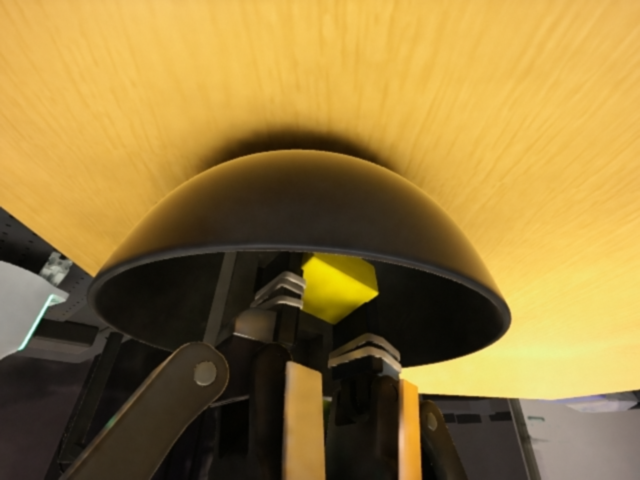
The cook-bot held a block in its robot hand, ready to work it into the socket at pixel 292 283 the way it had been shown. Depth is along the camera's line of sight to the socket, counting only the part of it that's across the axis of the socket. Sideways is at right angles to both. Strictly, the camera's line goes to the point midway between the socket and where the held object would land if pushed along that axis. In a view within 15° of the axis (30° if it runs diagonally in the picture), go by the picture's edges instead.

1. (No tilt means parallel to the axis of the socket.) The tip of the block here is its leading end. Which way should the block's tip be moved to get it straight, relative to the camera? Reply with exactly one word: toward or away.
away
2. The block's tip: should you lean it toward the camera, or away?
away
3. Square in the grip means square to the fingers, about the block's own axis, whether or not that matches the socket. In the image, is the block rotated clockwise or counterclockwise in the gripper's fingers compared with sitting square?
clockwise
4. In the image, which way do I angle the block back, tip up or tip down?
Tip up
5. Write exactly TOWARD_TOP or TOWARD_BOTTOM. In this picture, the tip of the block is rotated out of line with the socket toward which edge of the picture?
TOWARD_BOTTOM
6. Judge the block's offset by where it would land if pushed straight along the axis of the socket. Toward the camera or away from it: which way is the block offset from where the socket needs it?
Toward
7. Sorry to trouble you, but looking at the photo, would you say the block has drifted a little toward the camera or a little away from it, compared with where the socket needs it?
toward
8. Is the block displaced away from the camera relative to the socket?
No
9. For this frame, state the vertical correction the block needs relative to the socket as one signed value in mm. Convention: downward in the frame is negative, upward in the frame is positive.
+8.7 mm
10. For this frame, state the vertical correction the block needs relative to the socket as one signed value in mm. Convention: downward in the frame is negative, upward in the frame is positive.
+8.7 mm
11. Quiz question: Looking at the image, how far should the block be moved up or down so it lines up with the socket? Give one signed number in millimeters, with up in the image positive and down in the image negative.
+8.7 mm
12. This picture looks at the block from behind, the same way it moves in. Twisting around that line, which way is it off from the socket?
Clockwise.
